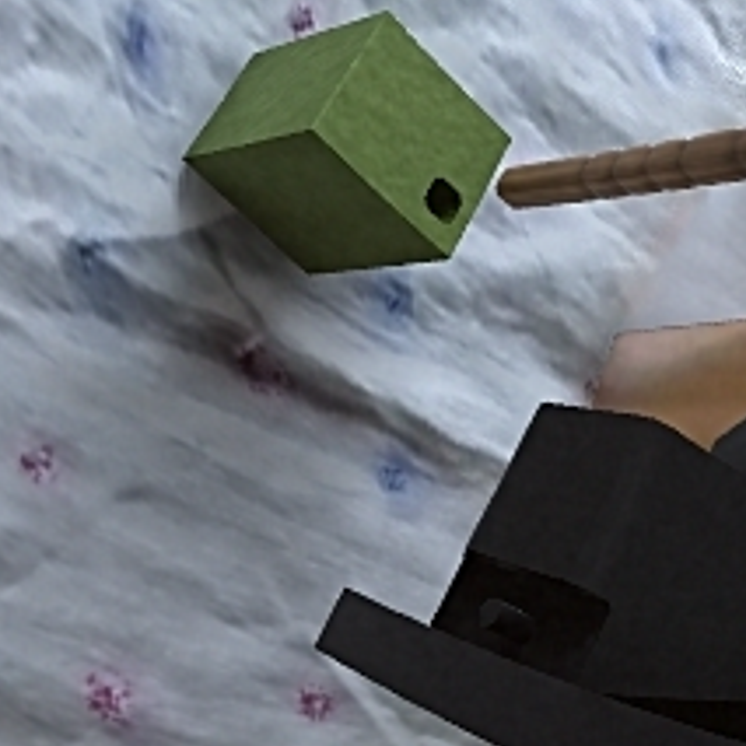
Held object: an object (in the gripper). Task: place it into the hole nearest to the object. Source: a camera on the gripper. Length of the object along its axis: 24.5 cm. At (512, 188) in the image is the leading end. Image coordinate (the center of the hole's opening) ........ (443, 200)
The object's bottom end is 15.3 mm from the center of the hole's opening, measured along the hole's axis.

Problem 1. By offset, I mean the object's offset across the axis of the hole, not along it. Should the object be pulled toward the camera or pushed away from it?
pulled
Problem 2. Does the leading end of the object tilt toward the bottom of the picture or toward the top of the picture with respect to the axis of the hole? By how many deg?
up, 2 degrees
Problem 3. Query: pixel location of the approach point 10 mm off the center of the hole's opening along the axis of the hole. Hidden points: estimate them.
(475, 195)
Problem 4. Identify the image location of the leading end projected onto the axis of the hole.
(492, 191)
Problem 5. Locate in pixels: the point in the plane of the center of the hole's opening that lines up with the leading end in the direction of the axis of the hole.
(462, 197)
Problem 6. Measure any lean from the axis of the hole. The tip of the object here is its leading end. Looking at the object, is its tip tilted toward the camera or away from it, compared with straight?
away
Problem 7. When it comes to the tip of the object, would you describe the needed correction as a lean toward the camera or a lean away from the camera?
Toward
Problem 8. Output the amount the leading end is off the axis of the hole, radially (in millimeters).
5.0 mm
